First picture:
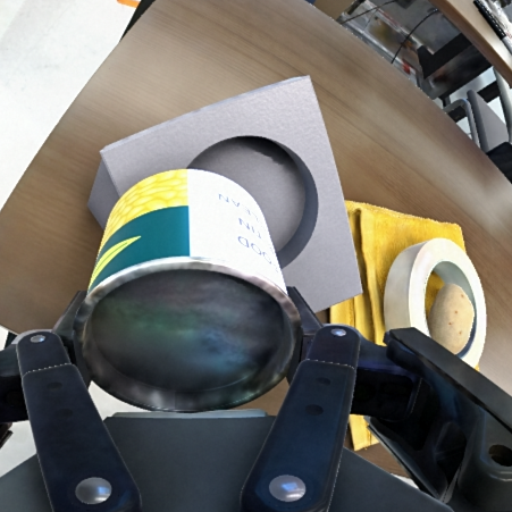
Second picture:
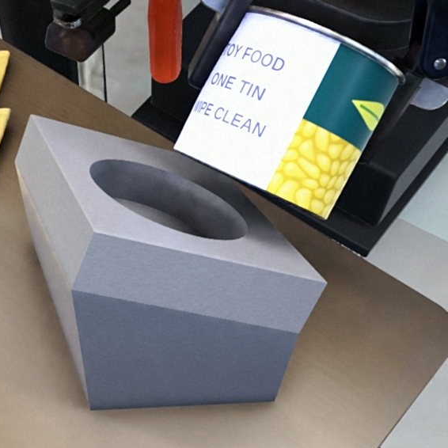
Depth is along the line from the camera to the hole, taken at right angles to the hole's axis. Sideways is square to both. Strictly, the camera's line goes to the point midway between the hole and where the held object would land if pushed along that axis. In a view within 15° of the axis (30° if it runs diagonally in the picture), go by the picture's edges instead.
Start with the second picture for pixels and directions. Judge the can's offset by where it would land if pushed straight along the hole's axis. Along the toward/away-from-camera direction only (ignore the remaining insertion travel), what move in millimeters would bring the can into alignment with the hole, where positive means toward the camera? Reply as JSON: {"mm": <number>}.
{"mm": 13.4}
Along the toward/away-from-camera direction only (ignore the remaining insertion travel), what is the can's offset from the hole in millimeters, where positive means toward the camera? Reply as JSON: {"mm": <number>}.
{"mm": -13.4}
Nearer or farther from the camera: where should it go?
nearer
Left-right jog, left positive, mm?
25.2 mm
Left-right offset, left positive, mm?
-25.2 mm
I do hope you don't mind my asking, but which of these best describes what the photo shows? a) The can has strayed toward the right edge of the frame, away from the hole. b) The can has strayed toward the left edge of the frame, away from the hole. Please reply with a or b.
a
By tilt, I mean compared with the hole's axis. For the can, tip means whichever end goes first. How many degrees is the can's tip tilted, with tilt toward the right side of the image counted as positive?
-1.8°
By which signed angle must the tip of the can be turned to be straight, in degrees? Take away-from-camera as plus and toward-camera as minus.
+15.1°
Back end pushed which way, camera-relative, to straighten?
Toward the camera.
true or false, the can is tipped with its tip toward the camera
true
